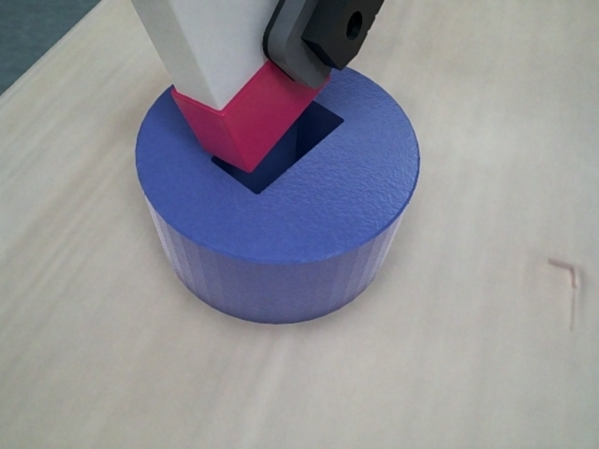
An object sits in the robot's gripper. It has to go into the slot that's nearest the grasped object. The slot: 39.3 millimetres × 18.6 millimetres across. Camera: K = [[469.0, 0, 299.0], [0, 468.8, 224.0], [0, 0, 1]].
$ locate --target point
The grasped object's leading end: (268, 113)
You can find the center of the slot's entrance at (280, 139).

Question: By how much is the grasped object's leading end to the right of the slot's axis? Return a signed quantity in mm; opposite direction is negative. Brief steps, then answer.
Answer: Bottom at (268, 113), slot at (280, 139)
Gap along the axis ≈ 7.6 mm
Pushed straight in, it lands at (268, 132)
Its miss has a component of 11.7 px to the left
Scale that way ≈ 3.39 px/mm
Offset = 11.7 / 3.39 = 3.5 mm
Answer: -3.5
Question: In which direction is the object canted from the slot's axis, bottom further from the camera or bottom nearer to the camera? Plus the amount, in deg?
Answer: 3 degrees further
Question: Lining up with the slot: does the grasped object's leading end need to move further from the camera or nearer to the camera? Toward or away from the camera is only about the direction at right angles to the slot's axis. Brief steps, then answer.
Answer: Bottom at (268, 113), slot at (280, 139)
Gap along the axis ≈ 7.6 mm
Pushed straight in, it lands at (268, 132)
Its miss has a component of 6.3 px further from the camera
Scale that way ≈ 2.48 px/mm
Offset = 6.3 / 2.48 = 2.5 mm
Answer: Nearer
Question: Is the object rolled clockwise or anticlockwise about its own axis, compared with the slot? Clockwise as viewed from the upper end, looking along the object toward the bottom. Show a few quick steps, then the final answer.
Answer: Across its bottom, its midline runs from (226, 161) to (307, 69)
Matched to the slot, that would run from (222, 160) to (311, 70)
So it's rolled about 4° anticlockwise
Answer: Anticlockwise
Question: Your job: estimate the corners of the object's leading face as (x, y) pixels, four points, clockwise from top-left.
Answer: (284, 60), (332, 77), (250, 174), (203, 150)
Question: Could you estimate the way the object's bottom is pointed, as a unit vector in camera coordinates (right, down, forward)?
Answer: [0.20, 0.49, 0.85]
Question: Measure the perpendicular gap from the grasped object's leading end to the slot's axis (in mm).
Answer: 4.3
